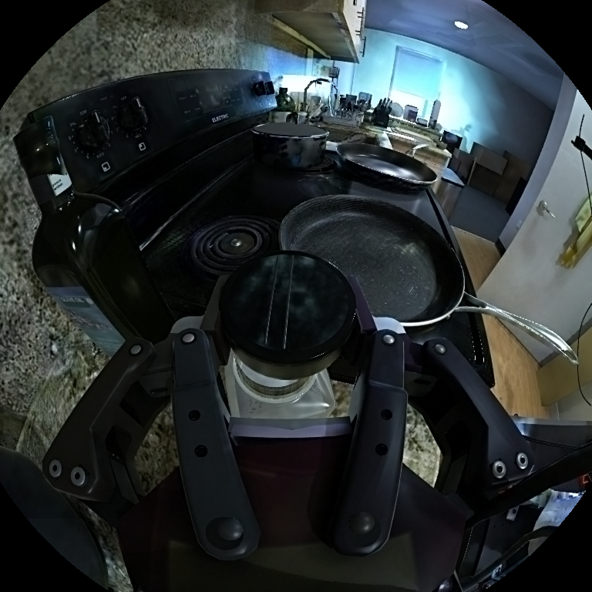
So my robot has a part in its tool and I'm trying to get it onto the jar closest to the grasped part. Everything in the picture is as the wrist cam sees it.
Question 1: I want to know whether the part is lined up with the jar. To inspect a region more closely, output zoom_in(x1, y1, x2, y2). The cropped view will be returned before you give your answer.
zoom_in(150, 280, 390, 520)
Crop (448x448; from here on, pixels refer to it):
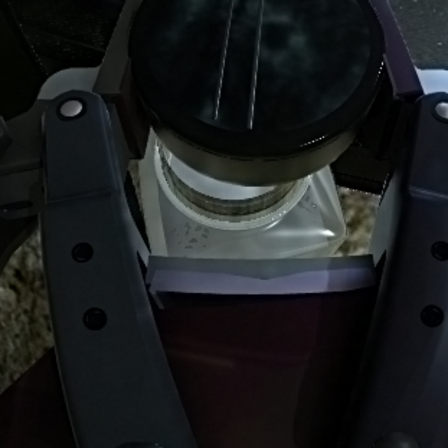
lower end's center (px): (256,79)
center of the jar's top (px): (233,130)
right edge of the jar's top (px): (311,130)
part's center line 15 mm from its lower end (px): (257,42)
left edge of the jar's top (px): (156,129)
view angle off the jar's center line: 27.0 degrees
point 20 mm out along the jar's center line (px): (232,98)
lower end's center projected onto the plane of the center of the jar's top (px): (253,143)

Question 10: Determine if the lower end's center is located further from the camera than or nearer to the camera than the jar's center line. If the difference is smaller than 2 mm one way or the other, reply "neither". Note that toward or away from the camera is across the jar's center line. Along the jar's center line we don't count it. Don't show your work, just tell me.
nearer

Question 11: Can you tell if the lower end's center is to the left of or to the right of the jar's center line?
right

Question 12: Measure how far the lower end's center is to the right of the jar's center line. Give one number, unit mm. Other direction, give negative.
+6

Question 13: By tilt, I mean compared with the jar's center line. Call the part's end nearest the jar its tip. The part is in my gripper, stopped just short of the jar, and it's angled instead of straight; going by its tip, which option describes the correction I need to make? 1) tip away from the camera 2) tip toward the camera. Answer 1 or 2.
2

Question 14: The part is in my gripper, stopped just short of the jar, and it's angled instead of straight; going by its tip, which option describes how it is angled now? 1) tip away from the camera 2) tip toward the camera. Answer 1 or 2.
1
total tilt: 2.1 degrees
